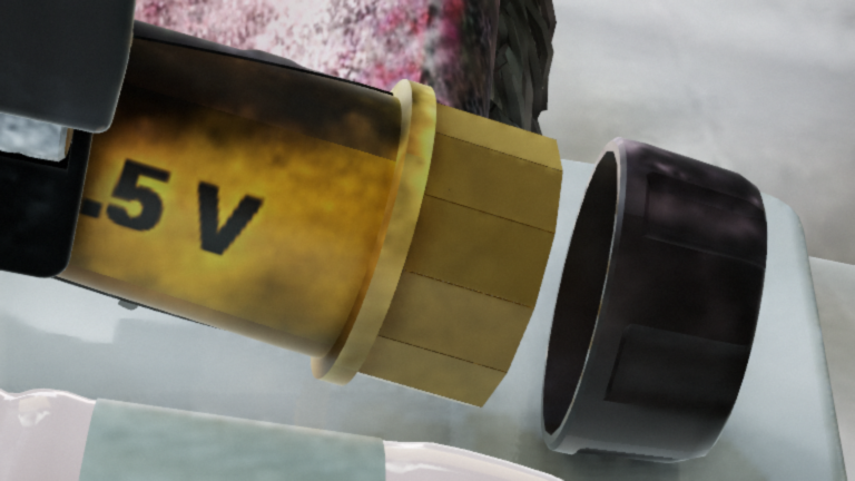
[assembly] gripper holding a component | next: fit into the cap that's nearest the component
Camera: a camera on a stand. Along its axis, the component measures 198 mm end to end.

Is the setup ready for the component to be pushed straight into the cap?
No. Swing the component's back end 4° toward the bottom of the picture and 6° further from the camera, pivoting on its leading end. Shift the component 0.6 mm toward the bottom of the picture. Then slide it straight in.
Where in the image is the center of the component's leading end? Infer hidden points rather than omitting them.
x=510, y=273
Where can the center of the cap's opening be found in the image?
x=579, y=292
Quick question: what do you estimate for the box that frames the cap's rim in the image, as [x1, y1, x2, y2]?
[543, 151, 616, 434]
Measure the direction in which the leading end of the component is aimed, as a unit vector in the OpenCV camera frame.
[0.94, 0.28, 0.19]
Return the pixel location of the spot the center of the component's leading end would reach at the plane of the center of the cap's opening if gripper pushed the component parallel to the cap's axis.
x=580, y=288
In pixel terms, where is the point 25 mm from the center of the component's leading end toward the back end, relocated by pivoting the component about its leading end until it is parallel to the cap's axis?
x=360, y=241
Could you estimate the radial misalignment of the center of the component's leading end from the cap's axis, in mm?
0.7
